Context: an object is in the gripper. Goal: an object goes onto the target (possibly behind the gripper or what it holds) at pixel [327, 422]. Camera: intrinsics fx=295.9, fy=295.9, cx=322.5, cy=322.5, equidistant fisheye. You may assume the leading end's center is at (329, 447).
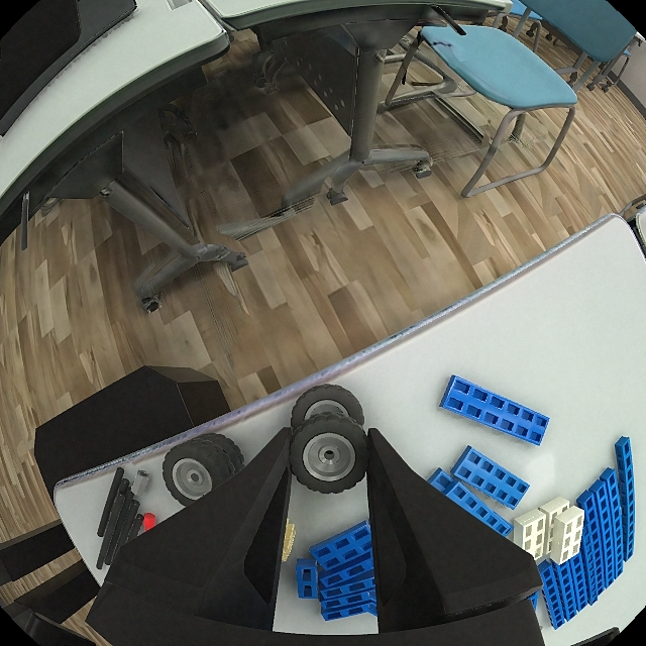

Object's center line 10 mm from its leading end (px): (329, 454)
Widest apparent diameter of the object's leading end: 75 px
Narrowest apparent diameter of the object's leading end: 70 px
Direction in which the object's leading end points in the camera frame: [0.04, 0.14, 0.99]
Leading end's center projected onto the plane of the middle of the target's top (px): (330, 445)
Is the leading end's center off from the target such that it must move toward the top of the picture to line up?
Yes
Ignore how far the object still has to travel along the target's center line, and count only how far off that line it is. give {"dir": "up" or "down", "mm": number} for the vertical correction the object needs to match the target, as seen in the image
{"dir": "up", "mm": 10}
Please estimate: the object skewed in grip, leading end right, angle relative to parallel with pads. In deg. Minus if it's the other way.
0
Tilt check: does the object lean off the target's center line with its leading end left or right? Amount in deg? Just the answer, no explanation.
0°
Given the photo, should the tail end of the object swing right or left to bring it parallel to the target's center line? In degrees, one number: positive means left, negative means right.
0
